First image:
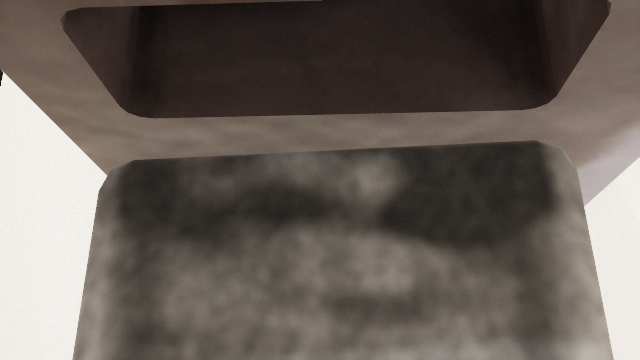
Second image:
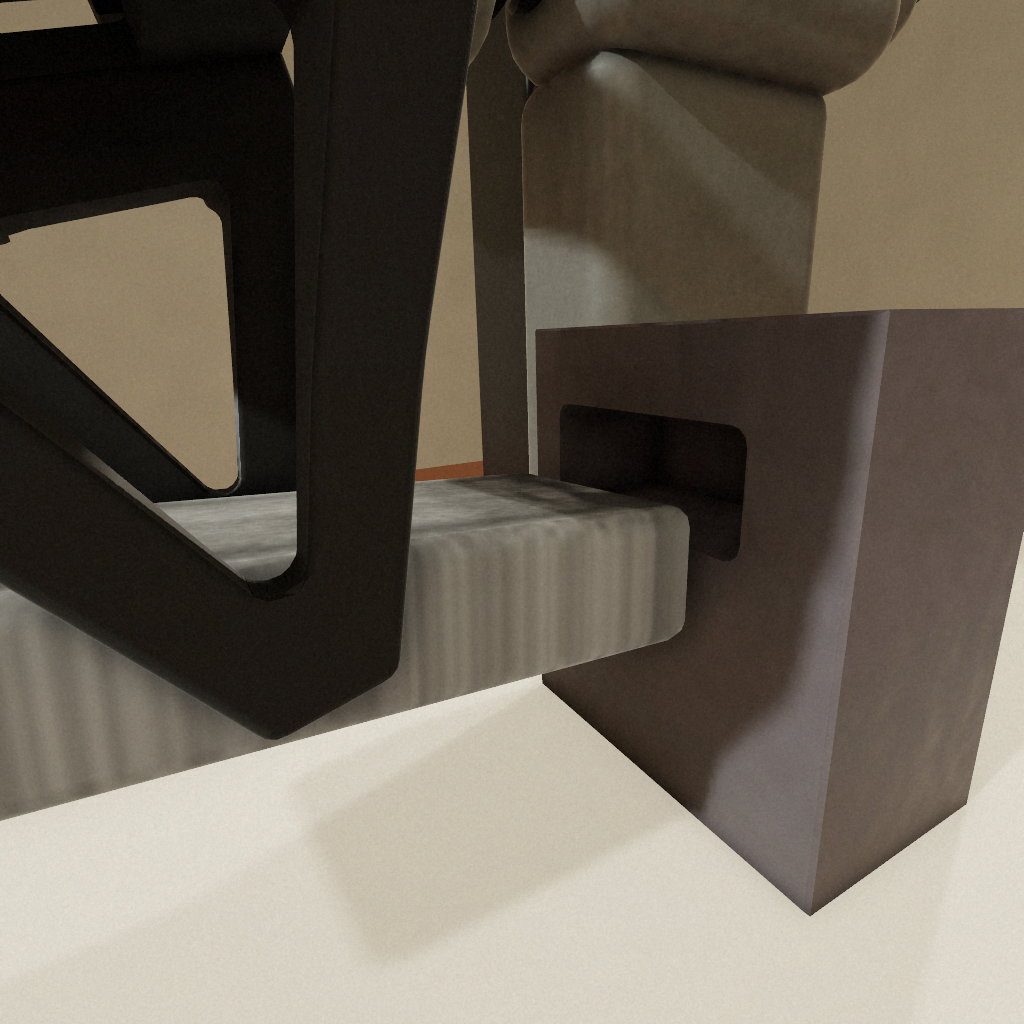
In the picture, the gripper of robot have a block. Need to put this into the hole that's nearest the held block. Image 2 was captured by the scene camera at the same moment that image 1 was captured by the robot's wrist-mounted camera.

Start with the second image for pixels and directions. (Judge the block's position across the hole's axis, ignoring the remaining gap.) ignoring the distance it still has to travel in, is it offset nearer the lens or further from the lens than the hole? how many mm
further from the lens, 3.9 mm
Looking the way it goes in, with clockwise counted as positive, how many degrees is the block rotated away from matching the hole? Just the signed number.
-3
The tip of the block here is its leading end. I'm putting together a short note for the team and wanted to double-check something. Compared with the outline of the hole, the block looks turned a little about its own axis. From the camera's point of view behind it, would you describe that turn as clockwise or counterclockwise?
Counterclockwise
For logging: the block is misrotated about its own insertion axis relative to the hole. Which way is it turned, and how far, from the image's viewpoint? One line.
counterclockwise 3 degrees
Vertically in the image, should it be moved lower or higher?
Higher
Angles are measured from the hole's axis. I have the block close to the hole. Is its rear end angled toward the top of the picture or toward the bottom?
Top
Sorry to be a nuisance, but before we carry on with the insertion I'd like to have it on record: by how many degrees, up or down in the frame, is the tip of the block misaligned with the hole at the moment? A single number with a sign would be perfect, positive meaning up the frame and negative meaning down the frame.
-3°
